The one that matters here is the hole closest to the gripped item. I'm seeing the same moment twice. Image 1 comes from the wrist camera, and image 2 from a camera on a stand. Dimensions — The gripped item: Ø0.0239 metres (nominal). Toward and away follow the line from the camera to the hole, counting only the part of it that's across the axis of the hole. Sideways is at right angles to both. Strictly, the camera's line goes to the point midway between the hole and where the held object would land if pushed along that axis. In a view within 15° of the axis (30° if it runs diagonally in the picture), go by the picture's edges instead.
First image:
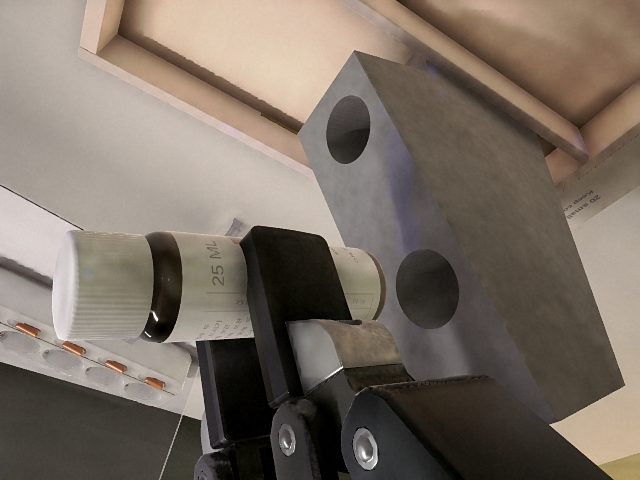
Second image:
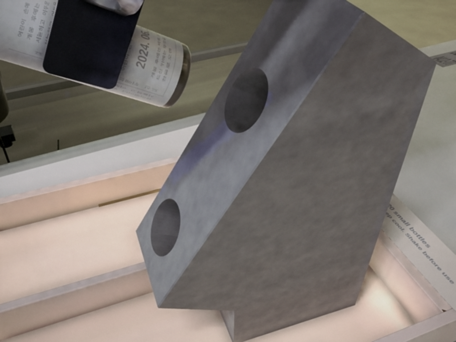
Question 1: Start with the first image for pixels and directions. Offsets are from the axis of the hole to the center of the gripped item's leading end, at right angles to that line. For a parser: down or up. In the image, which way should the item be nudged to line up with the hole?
down

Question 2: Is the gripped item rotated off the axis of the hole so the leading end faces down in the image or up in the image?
Down

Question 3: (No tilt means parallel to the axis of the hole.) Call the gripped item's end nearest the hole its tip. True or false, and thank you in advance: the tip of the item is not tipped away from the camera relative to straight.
False

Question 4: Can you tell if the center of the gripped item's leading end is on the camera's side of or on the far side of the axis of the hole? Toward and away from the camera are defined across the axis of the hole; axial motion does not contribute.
Camera's side
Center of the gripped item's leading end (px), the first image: (360, 289)
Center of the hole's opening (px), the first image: (425, 288)
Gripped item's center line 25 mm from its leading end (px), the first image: (290, 288)
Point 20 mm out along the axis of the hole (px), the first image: (382, 294)
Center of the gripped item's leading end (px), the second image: (177, 77)
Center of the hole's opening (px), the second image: (245, 100)
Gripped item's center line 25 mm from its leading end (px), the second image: (109, 54)
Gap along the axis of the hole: 29.6 mm
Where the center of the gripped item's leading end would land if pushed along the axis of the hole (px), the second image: (240, 102)
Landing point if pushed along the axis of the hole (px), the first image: (426, 281)

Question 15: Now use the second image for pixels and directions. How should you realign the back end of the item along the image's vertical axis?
Tilt it up

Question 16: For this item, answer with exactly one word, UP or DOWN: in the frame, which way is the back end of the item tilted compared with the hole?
DOWN

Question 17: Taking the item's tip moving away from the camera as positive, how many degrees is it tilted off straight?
-5.4°
